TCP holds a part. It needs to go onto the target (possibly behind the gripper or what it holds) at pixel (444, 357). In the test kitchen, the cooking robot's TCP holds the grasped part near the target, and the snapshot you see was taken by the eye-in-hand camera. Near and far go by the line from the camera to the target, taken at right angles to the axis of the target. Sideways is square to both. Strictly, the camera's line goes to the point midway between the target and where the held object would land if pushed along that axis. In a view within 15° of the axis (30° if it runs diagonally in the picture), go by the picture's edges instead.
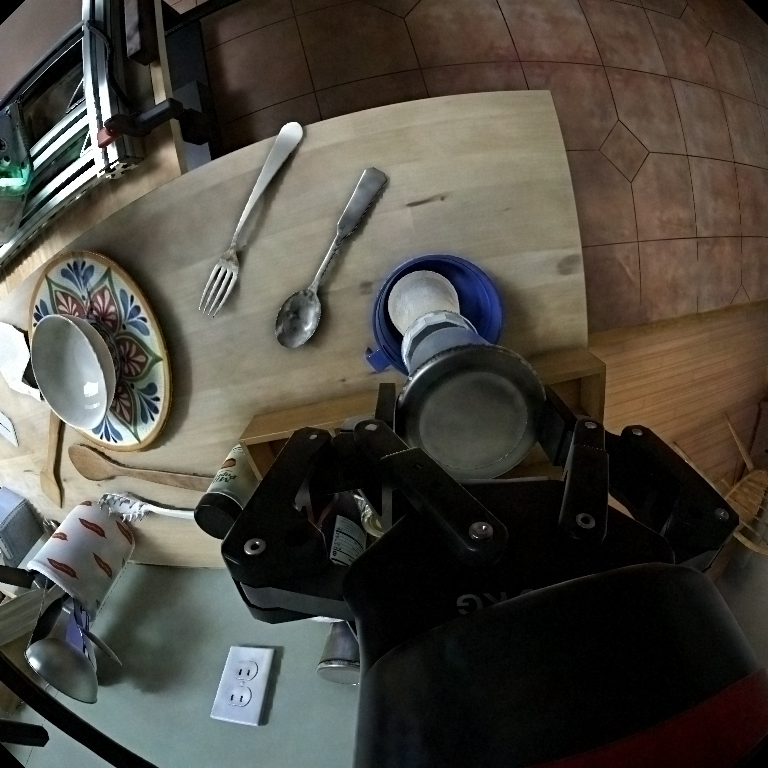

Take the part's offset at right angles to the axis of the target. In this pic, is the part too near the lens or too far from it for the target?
Too far
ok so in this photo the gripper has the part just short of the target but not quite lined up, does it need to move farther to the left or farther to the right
farther to the left
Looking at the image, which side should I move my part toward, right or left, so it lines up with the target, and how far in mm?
Left, 2.1 mm
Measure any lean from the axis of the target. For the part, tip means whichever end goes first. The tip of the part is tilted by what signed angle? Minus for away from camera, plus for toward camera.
-2°
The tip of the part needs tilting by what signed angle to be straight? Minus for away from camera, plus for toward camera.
+2°
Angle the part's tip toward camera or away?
toward
